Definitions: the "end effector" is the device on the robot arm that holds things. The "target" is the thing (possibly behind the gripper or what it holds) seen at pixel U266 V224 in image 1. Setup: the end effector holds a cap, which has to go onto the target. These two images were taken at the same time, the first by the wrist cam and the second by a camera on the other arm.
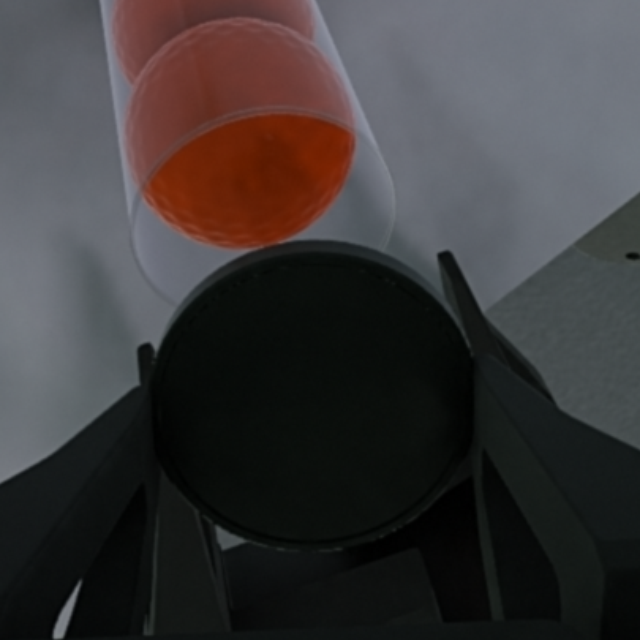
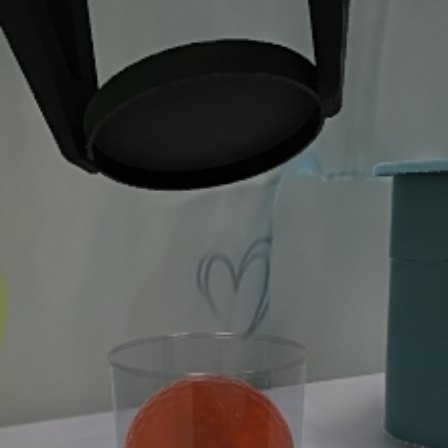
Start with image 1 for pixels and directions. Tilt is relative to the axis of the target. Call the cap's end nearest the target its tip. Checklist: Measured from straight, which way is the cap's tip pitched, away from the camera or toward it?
The tip is pitched 19° away from the camera.

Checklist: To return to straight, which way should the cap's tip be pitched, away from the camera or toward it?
The tip should be pitched 19° toward the camera.

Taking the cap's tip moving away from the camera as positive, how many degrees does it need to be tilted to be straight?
-19°

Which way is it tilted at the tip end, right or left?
right
